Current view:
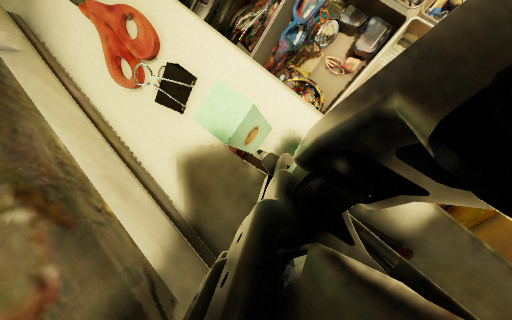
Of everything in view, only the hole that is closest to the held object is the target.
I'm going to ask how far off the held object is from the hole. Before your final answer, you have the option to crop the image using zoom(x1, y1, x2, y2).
zoom(200, 90, 300, 190)
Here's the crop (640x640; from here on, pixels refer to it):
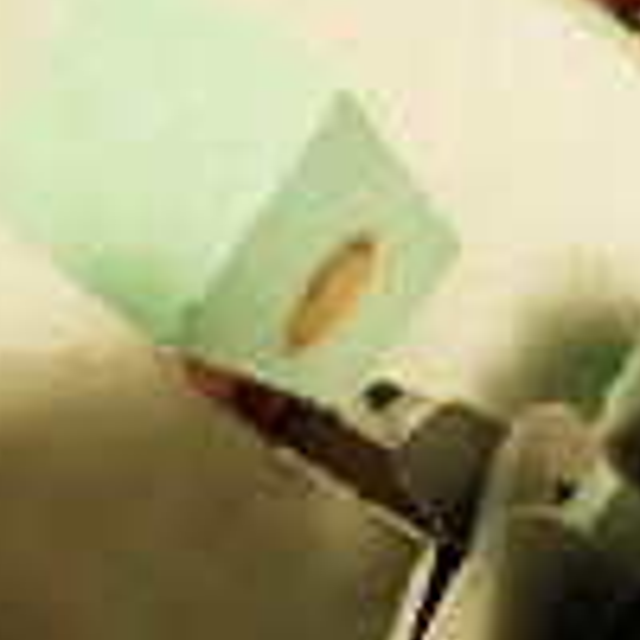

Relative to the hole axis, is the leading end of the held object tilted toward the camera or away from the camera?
away

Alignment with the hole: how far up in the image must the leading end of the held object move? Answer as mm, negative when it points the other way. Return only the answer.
5.4

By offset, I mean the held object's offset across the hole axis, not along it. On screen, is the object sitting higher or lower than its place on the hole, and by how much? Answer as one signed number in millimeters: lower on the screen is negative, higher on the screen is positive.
-5.4 mm

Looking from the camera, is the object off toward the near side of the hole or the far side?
Near side
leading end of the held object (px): (372, 387)
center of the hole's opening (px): (331, 293)
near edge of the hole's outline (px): (313, 278)
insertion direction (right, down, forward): [-0.78, -0.58, 0.24]
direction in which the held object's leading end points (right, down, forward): [-0.68, -0.61, 0.40]
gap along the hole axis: 10.9 mm
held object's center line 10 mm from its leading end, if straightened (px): (453, 446)
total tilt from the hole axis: 11°
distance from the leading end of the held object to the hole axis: 7.2 mm
